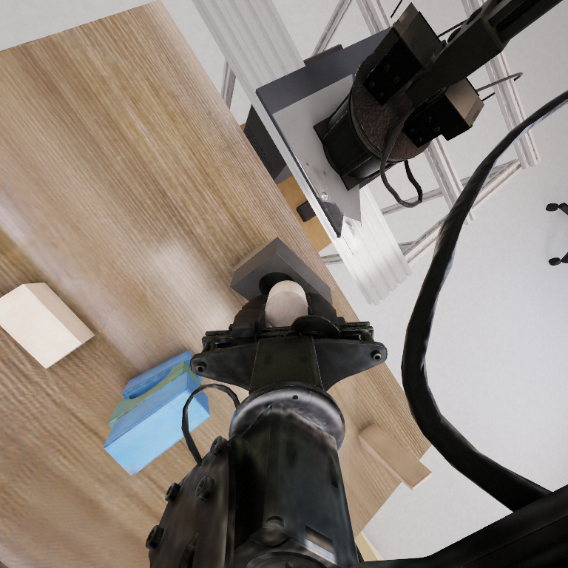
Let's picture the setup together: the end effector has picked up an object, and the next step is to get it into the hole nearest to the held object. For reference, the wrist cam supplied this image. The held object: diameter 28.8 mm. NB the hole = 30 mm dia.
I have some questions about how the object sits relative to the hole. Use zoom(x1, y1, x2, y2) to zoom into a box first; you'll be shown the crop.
zoom(240, 250, 360, 370)
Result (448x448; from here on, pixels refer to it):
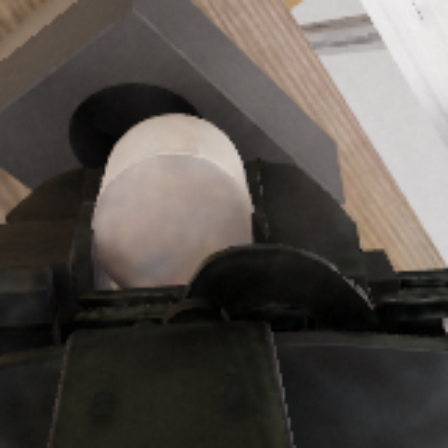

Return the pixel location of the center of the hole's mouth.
[137, 137]

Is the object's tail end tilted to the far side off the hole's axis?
No

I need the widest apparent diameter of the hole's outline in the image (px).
139

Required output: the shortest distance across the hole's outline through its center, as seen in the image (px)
103

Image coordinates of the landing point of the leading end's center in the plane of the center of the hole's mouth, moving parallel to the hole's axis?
[176, 144]

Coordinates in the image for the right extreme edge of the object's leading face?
[244, 185]

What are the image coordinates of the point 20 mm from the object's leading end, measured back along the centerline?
[174, 212]

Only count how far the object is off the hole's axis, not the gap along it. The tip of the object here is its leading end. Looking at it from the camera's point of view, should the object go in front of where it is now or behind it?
front

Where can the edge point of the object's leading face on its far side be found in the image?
[170, 246]

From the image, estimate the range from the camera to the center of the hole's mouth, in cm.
19.7 cm

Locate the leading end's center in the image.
[174, 181]
